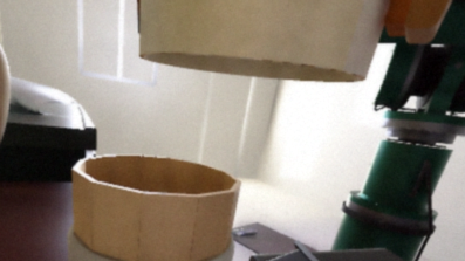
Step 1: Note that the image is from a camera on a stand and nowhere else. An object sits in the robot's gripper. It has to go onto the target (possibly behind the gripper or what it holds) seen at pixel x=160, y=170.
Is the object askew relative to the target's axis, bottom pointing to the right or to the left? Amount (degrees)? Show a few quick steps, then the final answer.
Bottom at (246, 70)
10 mm back along its center line: (254, 21)
If it were straight, that would be at (254, 22)
The difference has a component of 1.0 px to the left
At about 4.35 px/mm, that's 1.0 / 4.35 = 0.2 mm
Its top leans asin(0.2 / 10) = 1° that way, so its bottom points to the right
Final answer: 1° right
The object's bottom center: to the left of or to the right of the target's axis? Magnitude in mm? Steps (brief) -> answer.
Bottom at (246, 70), target at (160, 170)
Gap along the axis ≈ 28.3 mm
Pushed straight on, it lands at (226, 182)
Its miss has a component of 66.1 px to the right
Scale that way ≈ 3.47 px/mm
Offset = 66.1 / 3.47 = 19.0 mm
Final answer: 19.0 mm right
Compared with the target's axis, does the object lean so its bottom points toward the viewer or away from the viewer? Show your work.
If it were straight, the object would be seen about 99° from end-on
It's seen about 94° from end-on
Its top leans 99 - 94 = 5° toward the viewer, so its bottom points away from the viewer
Final answer: away
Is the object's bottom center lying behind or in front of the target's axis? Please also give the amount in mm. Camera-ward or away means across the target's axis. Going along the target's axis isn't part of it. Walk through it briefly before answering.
Bottom at (246, 70), target at (160, 170)
Gap along the axis ≈ 28.3 mm
Pushed straight on, it lands at (226, 182)
Its miss has a component of 3.2 px toward the viewer
Scale that way ≈ 0.78 px/mm
Offset = 3.2 / 0.78 = 4.1 mm
Final answer: 4.1 mm in front
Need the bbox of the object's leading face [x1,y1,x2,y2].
[139, 53, 365, 82]
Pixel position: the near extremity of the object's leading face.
(269, 61)
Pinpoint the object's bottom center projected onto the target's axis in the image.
(170, 62)
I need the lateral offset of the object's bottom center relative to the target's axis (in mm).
19.5
